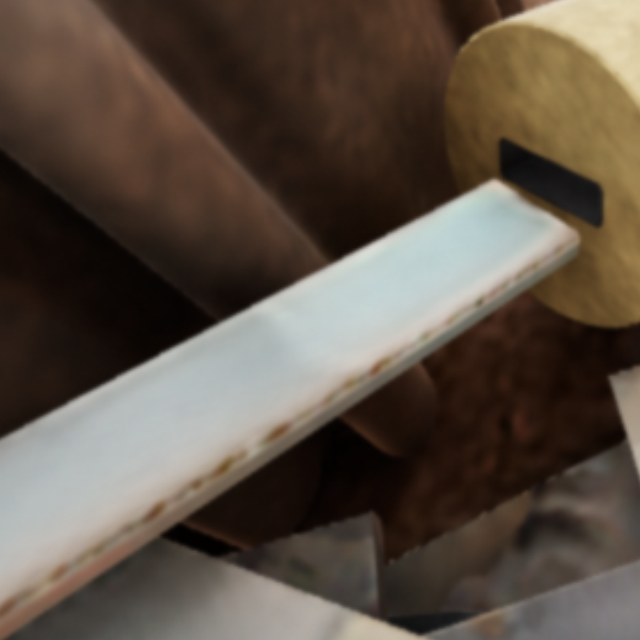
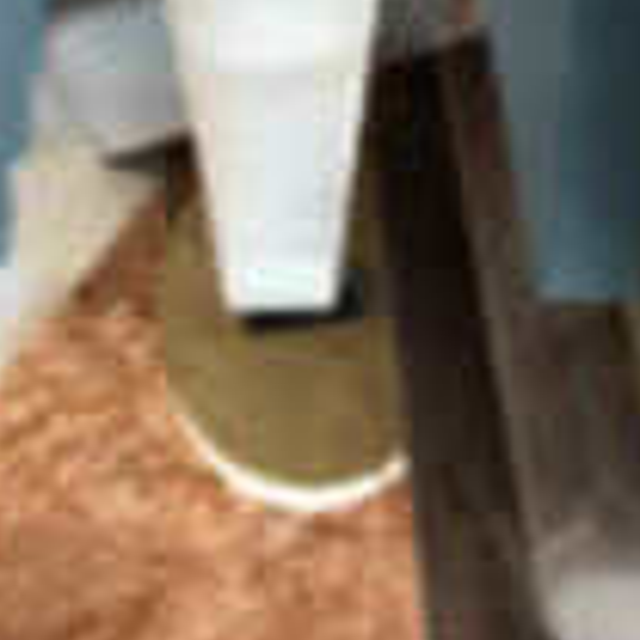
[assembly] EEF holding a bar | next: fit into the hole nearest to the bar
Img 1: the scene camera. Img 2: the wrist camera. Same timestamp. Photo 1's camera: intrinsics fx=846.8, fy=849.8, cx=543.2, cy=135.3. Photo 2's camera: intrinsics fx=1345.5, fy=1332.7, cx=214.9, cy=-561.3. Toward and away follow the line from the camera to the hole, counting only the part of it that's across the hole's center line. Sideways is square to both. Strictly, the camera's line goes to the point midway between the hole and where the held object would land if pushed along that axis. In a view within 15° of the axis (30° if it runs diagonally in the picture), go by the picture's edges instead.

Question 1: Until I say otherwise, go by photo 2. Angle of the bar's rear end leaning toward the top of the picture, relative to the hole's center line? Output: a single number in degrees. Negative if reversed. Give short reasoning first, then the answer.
Leading end at [279, 292]
50 mm back along its center line: [277, 231]
If it were straight, that would be at [284, 223]
The difference has a component of 8.1 px toward the bottom of the picture
At about 7.27 px/mm, that's 8.1 / 7.27 = 1.1 mm
Its rear end leans asin(1.1 / 50) = 1° that way, so its leading end points toward the top of the picture
=> -1

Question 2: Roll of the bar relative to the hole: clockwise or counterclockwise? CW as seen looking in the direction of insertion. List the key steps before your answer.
Across its leading end, its midline runs from [225, 293] to [333, 290]
Matched to the hole, that would run from [225, 301] to [333, 283]
So it's rolled about 7° clockwise
=> Clockwise

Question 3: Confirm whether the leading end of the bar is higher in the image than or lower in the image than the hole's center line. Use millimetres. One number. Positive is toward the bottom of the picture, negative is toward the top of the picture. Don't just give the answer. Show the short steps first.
Leading end at [279, 292], hole at [307, 300]
Gap along the axis ≈ 9.2 mm
Pushed straight in, it lands at [278, 302]
Its miss has a component of 2.8 px toward the bottom of the picture
Scale that way ≈ 6.21 px/mm
Offset = 2.8 / 6.21 = 0.5 mm
=> 0.5

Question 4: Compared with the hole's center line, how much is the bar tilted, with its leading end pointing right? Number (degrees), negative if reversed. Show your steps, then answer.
Leading end at [279, 292]
50 mm back along its center line: [277, 231]
If it were straight, that would be at [284, 223]
The difference has a component of 6.5 px left
At about 6.47 px/mm, that's 6.5 / 6.47 = 1.0 mm
Its rear end leans asin(1.0 / 50) = 1° that way, so its leading end points right
=> 1
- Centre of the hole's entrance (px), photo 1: [548, 181]
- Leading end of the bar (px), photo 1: [533, 216]
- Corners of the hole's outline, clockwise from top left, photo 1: [502, 139], [599, 185], [598, 226], [504, 177]
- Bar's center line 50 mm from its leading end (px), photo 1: [257, 379]
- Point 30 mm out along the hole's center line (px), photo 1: [411, 258]
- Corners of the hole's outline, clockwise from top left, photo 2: [243, 284], [362, 266], [371, 315], [250, 334]
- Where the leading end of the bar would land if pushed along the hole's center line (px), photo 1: [571, 193]

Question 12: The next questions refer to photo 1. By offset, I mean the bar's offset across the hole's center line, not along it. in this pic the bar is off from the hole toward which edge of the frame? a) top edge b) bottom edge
b
